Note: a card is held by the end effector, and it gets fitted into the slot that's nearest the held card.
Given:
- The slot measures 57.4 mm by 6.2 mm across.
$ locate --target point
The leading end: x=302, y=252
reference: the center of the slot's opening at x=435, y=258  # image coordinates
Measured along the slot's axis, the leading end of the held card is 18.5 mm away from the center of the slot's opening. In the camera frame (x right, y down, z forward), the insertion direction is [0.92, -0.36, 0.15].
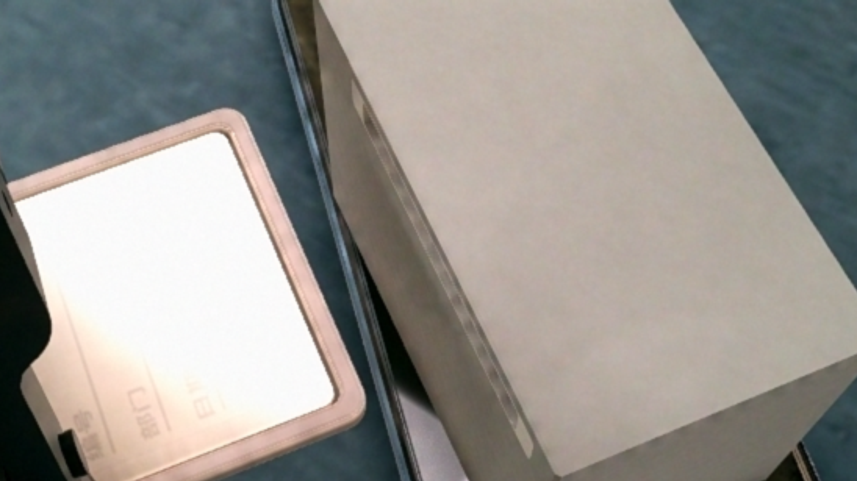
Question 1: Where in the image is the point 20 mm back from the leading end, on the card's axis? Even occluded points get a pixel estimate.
x=173, y=300
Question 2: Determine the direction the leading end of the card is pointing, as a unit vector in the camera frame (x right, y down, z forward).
[0.92, -0.36, 0.13]
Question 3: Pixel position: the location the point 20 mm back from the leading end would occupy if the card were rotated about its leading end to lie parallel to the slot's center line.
x=173, y=300
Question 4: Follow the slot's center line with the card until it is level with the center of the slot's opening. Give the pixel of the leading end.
x=417, y=209
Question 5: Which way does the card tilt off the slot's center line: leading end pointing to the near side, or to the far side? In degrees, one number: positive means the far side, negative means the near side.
-0.9
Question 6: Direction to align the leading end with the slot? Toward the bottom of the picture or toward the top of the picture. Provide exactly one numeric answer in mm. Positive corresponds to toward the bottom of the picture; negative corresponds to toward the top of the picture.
7.8
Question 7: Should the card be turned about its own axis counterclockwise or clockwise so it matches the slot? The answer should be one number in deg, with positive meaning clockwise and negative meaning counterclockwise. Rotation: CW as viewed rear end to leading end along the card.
0.6
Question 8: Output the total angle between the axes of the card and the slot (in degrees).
0.9 deg
